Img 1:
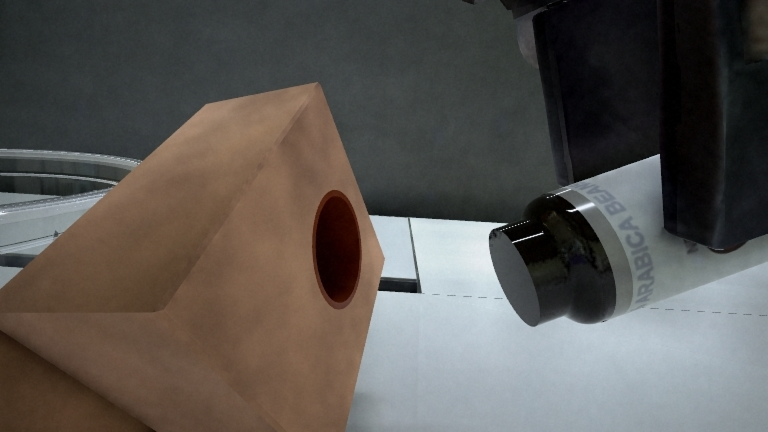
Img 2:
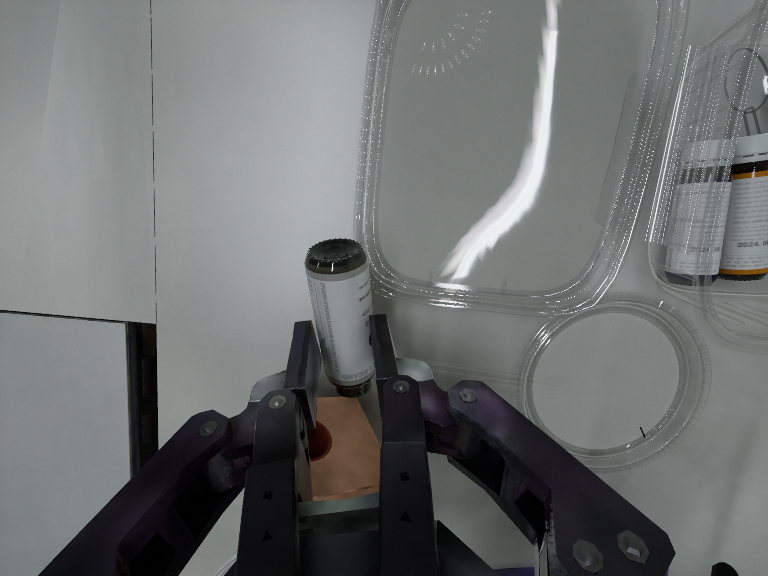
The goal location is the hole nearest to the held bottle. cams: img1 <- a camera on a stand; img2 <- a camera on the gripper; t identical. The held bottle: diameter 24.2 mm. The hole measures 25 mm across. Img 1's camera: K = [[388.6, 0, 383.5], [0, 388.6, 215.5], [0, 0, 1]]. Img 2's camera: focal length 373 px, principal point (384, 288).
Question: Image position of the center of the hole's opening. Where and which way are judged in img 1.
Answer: (340, 248)

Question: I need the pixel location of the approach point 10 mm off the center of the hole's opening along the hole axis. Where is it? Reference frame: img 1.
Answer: (380, 246)

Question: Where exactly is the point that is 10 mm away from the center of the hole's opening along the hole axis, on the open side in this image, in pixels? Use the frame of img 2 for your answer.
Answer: (310, 423)

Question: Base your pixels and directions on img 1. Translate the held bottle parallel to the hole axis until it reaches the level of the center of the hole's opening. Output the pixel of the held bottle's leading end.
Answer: (319, 282)

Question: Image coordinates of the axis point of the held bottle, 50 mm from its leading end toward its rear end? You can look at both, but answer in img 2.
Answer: (341, 294)

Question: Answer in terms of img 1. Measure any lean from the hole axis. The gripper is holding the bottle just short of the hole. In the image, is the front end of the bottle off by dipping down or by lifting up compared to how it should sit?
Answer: down

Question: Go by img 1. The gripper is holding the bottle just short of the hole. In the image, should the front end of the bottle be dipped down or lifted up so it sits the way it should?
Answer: up

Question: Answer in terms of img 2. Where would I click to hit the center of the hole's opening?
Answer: (305, 437)

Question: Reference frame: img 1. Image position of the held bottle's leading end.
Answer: (511, 276)

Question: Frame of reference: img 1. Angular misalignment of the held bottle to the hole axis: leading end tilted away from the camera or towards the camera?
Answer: Towards

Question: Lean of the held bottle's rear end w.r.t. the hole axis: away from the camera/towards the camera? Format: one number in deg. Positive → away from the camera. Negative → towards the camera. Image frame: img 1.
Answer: +19

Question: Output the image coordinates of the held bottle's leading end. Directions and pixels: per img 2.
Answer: (353, 382)

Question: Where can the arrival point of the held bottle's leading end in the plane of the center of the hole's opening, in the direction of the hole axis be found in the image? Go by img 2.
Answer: (330, 440)

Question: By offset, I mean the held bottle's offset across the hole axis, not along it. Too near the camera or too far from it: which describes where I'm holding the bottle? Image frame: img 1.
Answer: Too near the camera.

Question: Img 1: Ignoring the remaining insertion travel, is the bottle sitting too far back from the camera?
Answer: No.
